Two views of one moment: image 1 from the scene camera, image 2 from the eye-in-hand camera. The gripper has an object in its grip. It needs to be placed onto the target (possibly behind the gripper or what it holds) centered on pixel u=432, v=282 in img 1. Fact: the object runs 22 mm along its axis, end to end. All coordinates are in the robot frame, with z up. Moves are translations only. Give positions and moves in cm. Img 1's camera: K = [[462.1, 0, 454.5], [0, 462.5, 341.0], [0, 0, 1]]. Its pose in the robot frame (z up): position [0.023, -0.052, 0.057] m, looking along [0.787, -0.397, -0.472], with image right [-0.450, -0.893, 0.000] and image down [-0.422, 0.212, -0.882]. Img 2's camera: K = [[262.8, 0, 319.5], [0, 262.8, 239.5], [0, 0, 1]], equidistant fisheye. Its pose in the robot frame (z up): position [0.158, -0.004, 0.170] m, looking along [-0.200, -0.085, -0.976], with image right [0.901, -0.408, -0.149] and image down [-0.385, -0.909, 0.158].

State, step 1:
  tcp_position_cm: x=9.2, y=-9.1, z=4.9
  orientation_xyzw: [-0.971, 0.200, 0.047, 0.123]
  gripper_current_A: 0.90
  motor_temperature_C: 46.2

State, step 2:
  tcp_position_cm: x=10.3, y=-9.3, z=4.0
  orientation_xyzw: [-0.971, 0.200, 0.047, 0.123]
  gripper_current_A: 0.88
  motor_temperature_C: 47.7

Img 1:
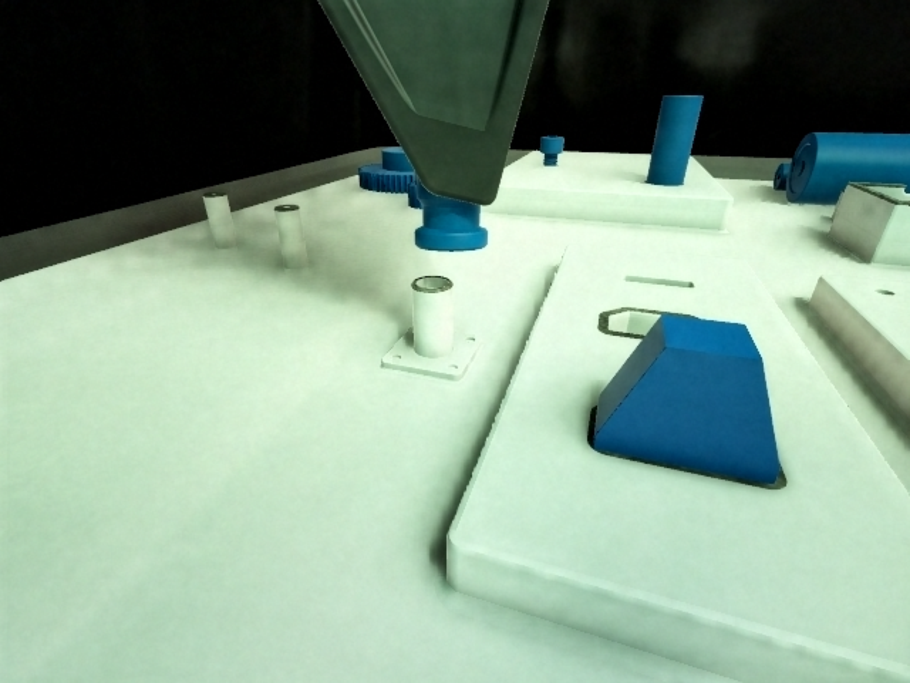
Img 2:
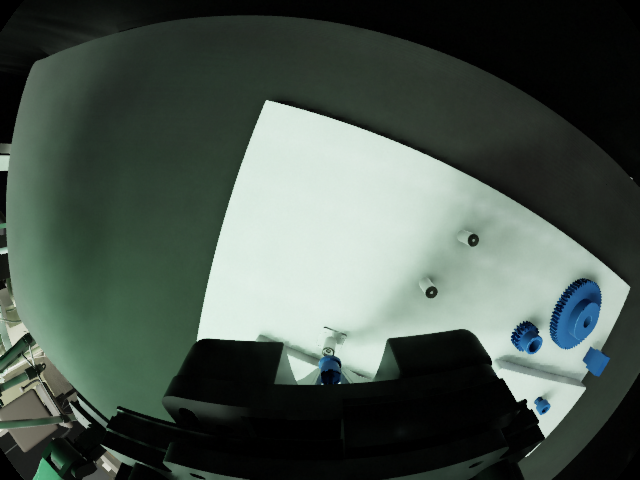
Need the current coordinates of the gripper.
x=10.3, y=-9.3, z=4.0

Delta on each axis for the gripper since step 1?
x=1.1, y=-0.2, z=-0.9

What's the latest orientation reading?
[-0.971, 0.200, 0.047, 0.123]
